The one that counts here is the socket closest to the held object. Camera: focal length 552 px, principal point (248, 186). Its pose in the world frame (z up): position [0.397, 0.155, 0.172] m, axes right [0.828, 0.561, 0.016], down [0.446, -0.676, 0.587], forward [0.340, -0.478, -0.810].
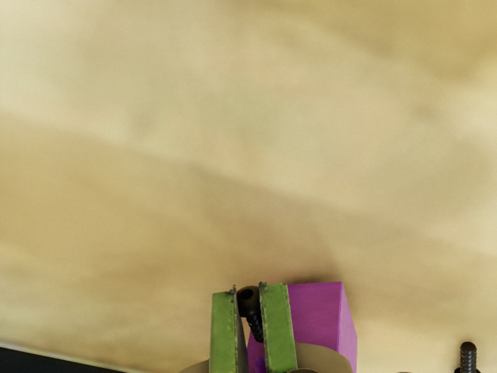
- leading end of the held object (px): (264, 336)
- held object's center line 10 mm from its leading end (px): (255, 315)
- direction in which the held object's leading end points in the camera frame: [0.27, 0.77, 0.58]
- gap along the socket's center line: 6.0 mm
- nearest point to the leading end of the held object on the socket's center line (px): (260, 353)
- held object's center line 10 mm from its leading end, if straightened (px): (255, 315)
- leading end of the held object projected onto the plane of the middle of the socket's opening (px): (269, 348)
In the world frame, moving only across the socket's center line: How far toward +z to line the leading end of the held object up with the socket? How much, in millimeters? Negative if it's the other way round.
5.7
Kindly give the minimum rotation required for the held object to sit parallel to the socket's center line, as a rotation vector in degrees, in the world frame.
[-1, -1, 0]
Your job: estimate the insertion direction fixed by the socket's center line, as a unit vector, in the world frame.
[0.77, -0.64, 0.00]
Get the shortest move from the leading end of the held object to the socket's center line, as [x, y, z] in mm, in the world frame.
[-0.9, -1.1, 5.7]
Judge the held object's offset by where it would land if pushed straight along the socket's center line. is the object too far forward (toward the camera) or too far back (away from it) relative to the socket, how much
too far back, 5.1 mm
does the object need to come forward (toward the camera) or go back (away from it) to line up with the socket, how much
forward, 5.1 mm
